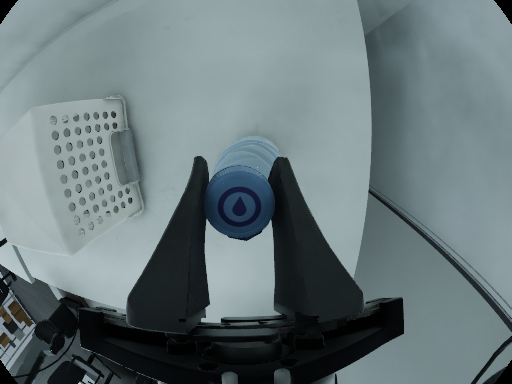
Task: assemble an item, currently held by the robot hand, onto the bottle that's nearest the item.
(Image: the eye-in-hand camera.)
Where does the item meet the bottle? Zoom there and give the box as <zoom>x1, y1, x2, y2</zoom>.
<zoom>140, 90, 320, 270</zoom>
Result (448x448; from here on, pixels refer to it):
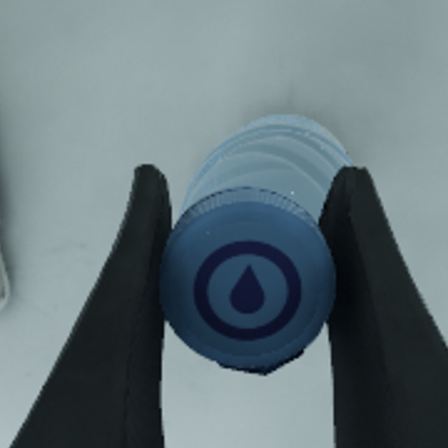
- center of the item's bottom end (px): (245, 265)
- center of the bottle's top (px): (251, 323)
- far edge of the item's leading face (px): (228, 336)
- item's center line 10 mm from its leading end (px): (247, 285)
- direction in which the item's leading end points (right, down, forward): [-0.10, -0.32, 0.94]
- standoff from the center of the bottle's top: 0.0028 m
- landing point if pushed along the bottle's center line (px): (247, 260)
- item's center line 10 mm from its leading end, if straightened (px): (239, 285)

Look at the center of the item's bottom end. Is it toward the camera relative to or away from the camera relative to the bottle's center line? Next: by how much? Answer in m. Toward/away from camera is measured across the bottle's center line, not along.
toward, 0.0132 m

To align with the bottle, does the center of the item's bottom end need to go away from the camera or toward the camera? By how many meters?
away, 0.0132 m

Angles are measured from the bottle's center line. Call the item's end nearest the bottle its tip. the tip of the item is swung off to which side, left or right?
left

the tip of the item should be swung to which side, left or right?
right
